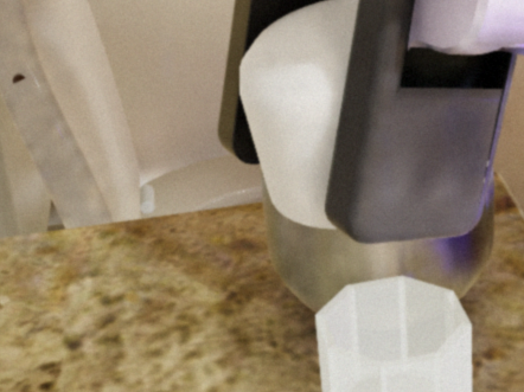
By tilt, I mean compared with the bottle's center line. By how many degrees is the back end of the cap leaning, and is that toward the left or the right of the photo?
8.8°, toward the left.

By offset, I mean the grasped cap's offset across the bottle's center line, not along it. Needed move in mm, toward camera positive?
7 mm

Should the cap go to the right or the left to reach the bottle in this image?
The right

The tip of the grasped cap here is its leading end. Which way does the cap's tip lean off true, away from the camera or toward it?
Away

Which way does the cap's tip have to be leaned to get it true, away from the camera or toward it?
Toward
